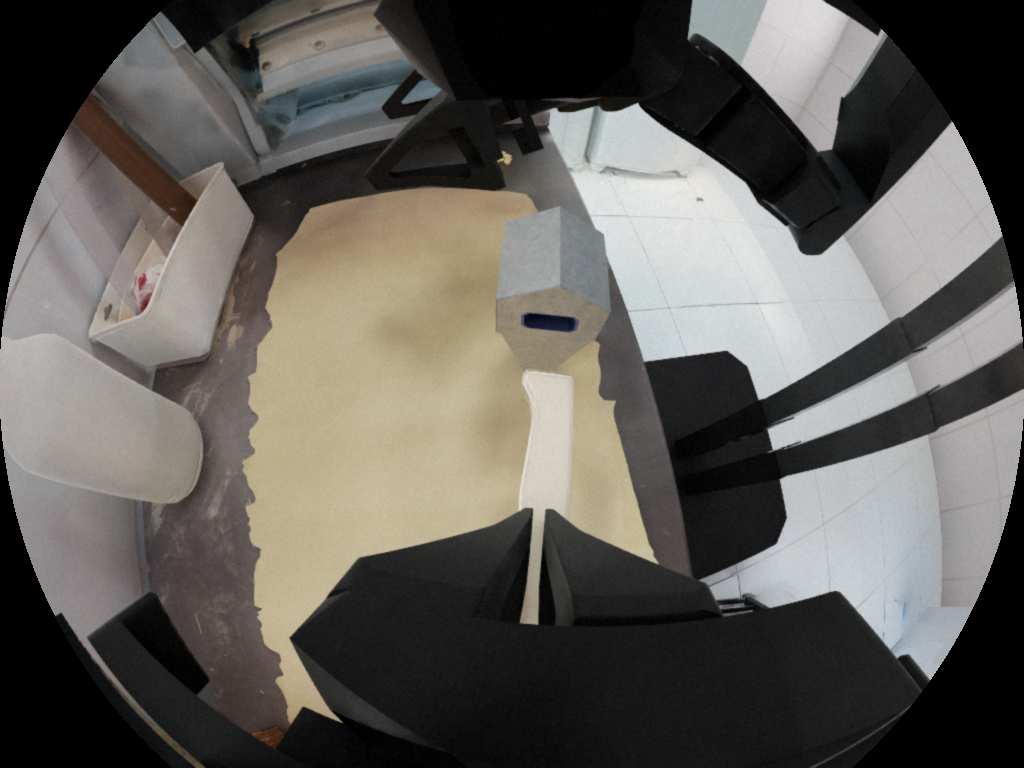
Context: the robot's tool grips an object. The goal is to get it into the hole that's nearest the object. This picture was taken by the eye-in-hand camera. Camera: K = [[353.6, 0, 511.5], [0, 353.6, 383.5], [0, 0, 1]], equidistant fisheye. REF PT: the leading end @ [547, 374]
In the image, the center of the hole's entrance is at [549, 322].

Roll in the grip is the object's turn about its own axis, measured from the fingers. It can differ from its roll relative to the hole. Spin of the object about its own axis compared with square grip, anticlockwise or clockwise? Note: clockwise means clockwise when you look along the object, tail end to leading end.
Clockwise

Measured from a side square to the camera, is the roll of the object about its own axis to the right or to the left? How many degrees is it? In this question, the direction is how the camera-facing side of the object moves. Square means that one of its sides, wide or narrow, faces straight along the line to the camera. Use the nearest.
Right, 9°

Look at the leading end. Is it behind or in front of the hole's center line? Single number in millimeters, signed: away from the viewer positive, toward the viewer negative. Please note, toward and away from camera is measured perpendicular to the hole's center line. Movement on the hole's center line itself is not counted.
-3

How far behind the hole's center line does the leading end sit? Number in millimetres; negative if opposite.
-3

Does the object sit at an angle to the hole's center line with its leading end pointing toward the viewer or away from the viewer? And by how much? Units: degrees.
Away, 7°

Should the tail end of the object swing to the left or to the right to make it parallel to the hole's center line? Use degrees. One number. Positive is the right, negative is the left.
0

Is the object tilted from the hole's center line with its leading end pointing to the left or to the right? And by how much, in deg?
0°

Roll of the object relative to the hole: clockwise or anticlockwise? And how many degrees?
Clockwise, 2°

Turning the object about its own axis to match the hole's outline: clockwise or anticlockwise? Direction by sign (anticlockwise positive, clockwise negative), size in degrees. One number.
2
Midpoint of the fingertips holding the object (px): [538, 525]
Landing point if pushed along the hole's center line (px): [550, 319]
